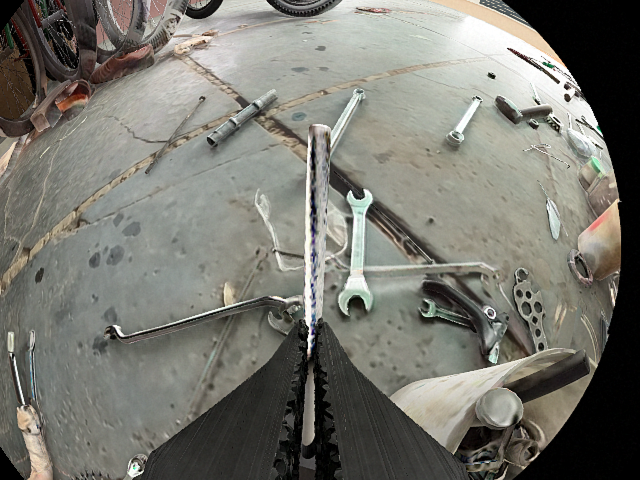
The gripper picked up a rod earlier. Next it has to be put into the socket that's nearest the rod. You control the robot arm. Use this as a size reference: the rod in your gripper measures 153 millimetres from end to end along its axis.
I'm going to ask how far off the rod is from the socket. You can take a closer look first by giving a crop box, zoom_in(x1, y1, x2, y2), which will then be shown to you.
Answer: zoom_in(240, 360, 360, 480)
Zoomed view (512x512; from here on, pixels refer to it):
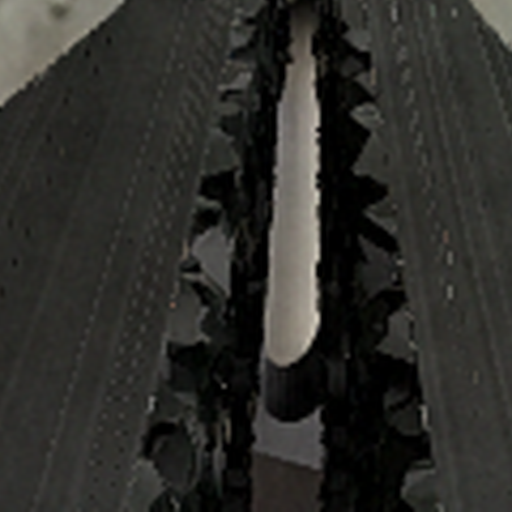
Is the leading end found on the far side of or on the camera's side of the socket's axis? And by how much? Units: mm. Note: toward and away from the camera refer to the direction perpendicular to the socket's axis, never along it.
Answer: 3 mm to the camera's side
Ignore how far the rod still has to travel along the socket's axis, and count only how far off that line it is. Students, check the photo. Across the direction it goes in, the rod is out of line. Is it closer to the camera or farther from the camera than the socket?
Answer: Closer
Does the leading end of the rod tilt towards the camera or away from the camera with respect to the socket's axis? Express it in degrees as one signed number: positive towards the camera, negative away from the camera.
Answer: 0
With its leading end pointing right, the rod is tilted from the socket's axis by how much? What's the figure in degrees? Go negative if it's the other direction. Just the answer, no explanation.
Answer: -1
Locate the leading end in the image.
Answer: (292, 330)
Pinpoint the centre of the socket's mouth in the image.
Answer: (297, 376)
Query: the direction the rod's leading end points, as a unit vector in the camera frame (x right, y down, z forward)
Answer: [-0.04, 0.96, 0.29]
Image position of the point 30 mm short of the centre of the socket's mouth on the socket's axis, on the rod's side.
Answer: (299, 277)
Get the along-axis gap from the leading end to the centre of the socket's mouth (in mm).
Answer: 21
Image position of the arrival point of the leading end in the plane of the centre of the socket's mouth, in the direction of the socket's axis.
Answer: (291, 394)
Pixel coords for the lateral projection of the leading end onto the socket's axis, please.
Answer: (298, 310)
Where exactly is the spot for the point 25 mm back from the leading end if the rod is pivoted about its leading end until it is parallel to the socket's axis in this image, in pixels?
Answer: (292, 232)
